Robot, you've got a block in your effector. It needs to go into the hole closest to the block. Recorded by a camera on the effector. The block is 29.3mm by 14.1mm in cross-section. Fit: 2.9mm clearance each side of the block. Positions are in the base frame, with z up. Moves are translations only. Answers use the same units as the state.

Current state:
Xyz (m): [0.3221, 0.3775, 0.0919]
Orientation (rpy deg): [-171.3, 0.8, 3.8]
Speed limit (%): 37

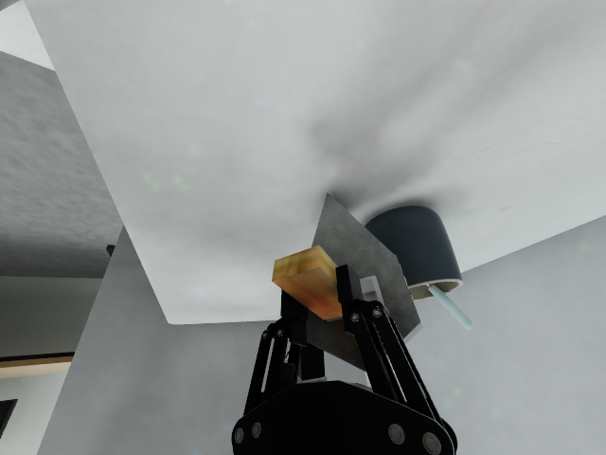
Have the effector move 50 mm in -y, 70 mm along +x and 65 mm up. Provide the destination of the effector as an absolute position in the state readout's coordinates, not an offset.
[0.3921, 0.3275, 0.1569]
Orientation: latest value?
[-171.3, 0.8, 3.8]
